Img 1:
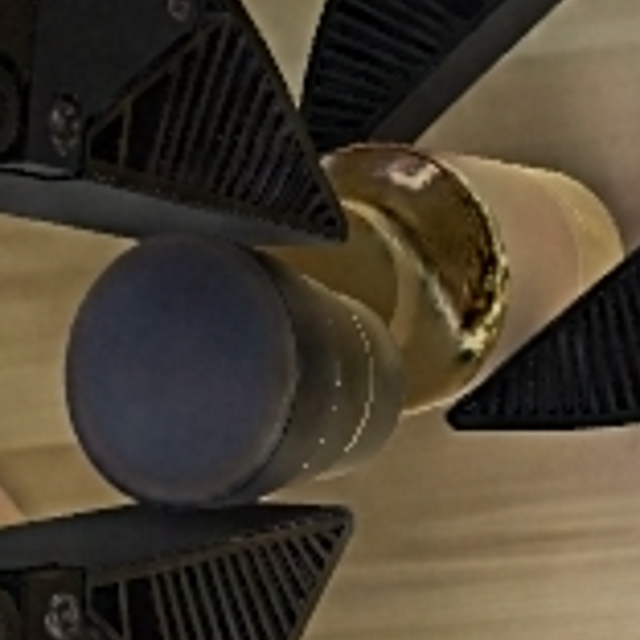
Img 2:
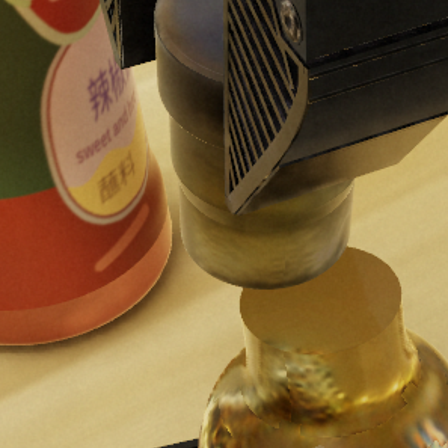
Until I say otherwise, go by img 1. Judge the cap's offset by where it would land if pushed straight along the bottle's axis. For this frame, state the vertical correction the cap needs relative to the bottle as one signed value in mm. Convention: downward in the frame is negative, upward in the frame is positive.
+14 mm

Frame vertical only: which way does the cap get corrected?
Toward the top

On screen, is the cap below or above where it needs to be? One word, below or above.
below

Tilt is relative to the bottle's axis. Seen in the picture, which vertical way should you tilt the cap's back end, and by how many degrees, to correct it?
Down, 8°

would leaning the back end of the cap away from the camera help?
no

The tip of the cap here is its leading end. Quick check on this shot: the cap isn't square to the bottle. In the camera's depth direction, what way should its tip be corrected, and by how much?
Away from the camera, 2°

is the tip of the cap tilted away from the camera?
no
